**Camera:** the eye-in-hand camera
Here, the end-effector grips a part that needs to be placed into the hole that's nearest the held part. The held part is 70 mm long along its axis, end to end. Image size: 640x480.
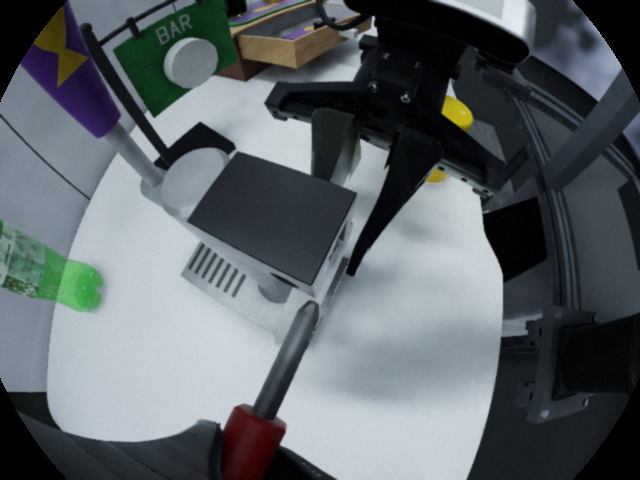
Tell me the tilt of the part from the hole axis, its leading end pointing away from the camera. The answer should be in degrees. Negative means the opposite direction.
11.2
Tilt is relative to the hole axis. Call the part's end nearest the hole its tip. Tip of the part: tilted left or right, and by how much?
Left by 1.9°
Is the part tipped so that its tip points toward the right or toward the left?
Its tip points toward the left.
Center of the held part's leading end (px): [314, 302]
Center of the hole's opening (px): [285, 279]
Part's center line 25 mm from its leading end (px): [276, 385]
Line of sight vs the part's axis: 74.4°
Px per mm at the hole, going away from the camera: 0.5
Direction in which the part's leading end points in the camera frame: [0.37, -0.78, 0.50]
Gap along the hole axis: 1.7 mm
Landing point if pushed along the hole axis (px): [316, 296]
